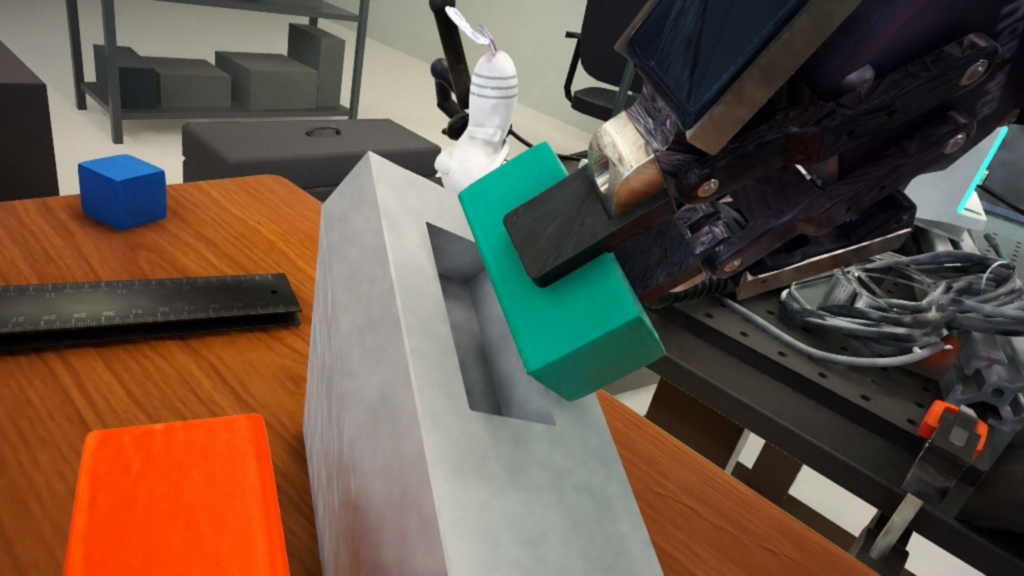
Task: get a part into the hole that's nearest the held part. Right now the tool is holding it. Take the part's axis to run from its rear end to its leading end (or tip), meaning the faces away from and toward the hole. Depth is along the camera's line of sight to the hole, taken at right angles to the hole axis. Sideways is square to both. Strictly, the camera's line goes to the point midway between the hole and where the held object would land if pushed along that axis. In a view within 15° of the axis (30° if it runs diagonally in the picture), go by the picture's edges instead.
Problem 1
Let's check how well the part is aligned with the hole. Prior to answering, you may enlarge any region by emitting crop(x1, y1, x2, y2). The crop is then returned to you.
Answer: crop(310, 140, 700, 530)
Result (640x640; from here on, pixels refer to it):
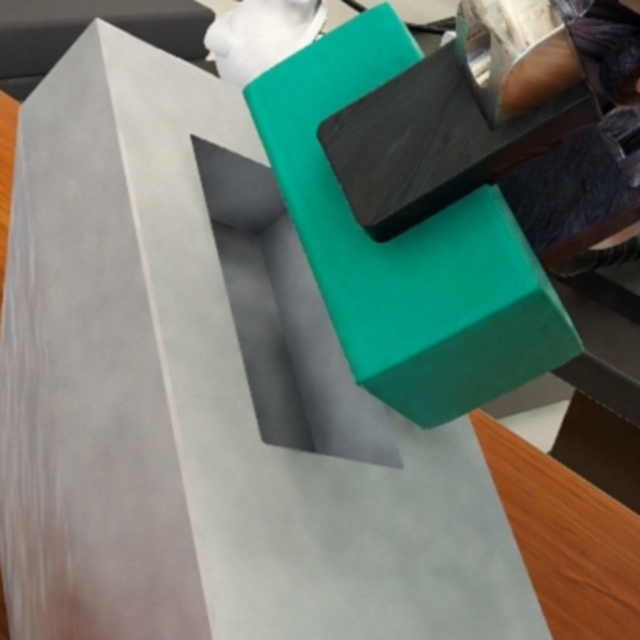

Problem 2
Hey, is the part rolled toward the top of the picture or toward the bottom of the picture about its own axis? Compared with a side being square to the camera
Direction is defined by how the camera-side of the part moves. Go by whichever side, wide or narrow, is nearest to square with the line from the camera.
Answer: up

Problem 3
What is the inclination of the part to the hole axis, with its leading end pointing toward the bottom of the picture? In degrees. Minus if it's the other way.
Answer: -9

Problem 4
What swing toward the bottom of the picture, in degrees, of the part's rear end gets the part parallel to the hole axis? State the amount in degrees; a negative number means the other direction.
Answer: -9

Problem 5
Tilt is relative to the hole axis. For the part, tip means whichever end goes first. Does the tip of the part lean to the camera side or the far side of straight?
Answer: It leans to the camera side, by 16°.

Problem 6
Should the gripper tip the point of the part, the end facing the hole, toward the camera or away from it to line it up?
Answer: Away from it

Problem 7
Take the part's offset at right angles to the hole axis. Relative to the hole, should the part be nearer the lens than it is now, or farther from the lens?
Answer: Farther

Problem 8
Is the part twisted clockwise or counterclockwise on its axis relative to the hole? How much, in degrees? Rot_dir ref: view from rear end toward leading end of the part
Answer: 4° counterclockwise

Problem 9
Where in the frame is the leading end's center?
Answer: [330, 255]

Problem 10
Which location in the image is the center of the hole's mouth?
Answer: [291, 294]

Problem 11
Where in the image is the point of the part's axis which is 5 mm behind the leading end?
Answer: [355, 240]

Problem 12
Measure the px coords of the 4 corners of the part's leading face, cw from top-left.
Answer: [236, 83], [311, 160], [427, 435], [355, 386]

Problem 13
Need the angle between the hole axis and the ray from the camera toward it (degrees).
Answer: 58

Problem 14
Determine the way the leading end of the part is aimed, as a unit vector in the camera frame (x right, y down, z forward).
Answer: [-0.85, 0.49, 0.20]

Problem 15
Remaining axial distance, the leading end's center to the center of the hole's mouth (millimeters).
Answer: 12 mm

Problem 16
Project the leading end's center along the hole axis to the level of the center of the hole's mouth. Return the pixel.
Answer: [281, 295]

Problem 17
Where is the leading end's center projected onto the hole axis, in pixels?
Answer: [339, 254]

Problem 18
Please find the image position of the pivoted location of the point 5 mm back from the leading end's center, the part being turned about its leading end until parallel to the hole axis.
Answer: [350, 238]
